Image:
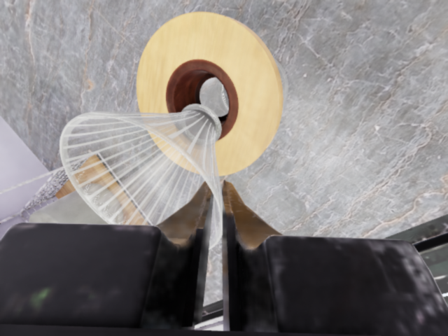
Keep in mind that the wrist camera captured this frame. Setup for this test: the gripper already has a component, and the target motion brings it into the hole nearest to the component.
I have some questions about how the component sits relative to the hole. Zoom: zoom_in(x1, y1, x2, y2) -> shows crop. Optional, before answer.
zoom_in(60, 30, 260, 230)
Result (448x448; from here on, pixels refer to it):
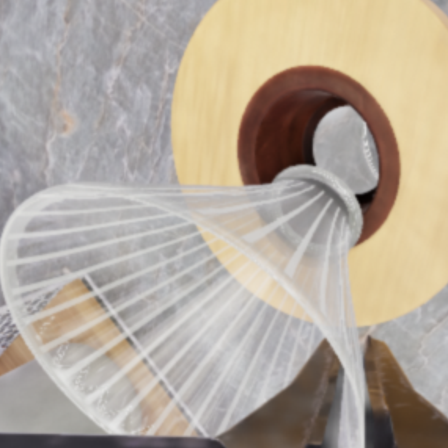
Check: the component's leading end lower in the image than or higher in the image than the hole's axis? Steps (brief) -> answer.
Leading end at (316, 211), hole at (314, 164)
Gap along the axis ≈ 8.5 mm
Pushed straight in, it lands at (327, 205)
Its miss has a component of 43.2 px down in the image
Scale that way ≈ 3.02 px/mm
Offset = 43.2 / 3.02 = 14.3 mm
Answer: lower
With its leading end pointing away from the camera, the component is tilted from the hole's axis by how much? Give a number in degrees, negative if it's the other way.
-4
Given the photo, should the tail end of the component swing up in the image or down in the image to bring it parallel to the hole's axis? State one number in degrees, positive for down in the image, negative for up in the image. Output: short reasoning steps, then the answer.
Leading end at (316, 211)
50 mm back along its center line: (238, 300)
If it were straight, that would be at (224, 256)
The difference has a component of 46.8 px down in the image
At about 3.8 px/mm, that's 46.8 / 3.8 = 12.3 mm
Its tail end leans asin(12.3 / 50) = 14° that way, so its leading end points up in the image
Answer: -14
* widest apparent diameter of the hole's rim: 143 px
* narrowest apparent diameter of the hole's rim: 120 px
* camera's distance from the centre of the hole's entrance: 20.5 cm
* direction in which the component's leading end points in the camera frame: [0.35, -0.60, 0.72]
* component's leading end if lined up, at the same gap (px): (301, 168)
